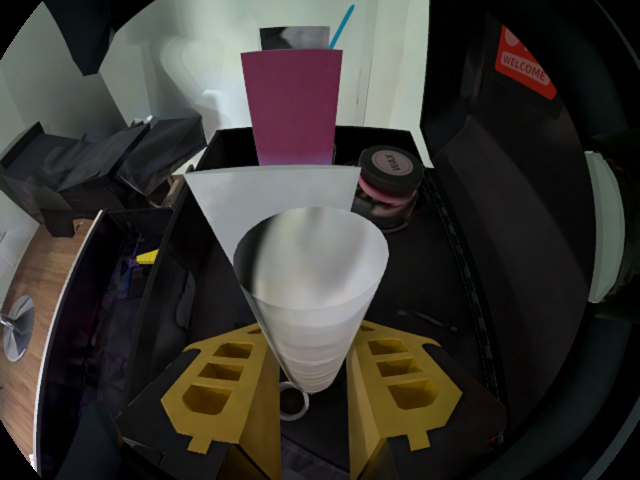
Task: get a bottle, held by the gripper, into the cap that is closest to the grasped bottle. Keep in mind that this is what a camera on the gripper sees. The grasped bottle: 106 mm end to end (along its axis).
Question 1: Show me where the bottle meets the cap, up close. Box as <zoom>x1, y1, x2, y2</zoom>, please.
<zoom>230, 320, 360, 450</zoom>
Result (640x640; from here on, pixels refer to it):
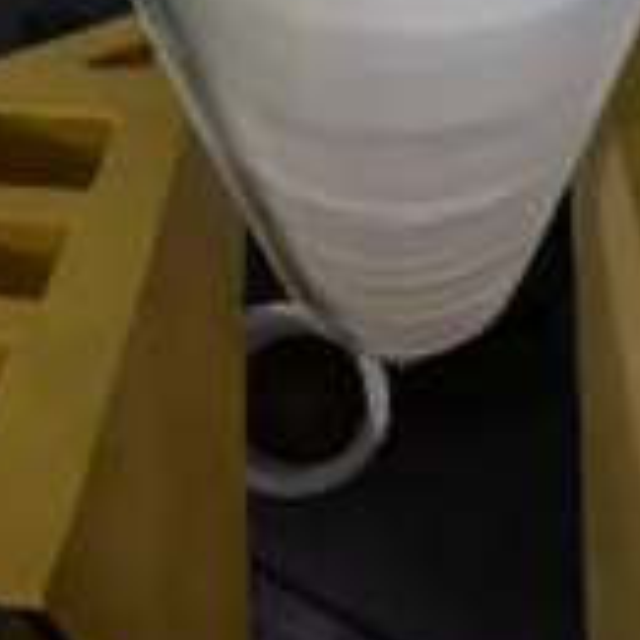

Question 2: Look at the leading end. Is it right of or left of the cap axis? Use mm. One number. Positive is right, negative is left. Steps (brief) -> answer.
Leading end at (398, 295), cap at (285, 399)
Gap along the axis ≈ 5.0 mm
Pushed straight in, it lands at (398, 299)
Its miss has a component of 111.5 px right
Scale that way ≈ 8.69 px/mm
Offset = 111.5 / 8.69 = 12.8 mm
Final answer: 12.8

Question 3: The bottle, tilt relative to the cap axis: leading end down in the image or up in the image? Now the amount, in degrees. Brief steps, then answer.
Leading end at (398, 295)
50 mm back along its center line: (399, 145)
If it were straight, that would be at (390, 242)
The difference has a component of 98.7 px up in the image
At about 12.48 px/mm, that's 98.7 / 12.48 = 7.9 mm
Its tail end leans asin(7.9 / 50) = 9° that way, so its leading end points down in the image
Final answer: Down, 9°

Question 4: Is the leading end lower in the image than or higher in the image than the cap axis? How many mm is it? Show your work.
Leading end at (398, 295), cap at (285, 399)
Gap along the axis ≈ 5.0 mm
Pushed straight in, it lands at (398, 299)
Its miss has a component of 103.9 px up in the image
Scale that way ≈ 8.19 px/mm
Offset = 103.9 / 8.19 = 12.7 mm
Final answer: Higher, 12.7 mm
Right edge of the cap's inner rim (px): (368, 402)
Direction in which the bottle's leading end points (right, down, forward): [-0.03, 0.72, 0.70]
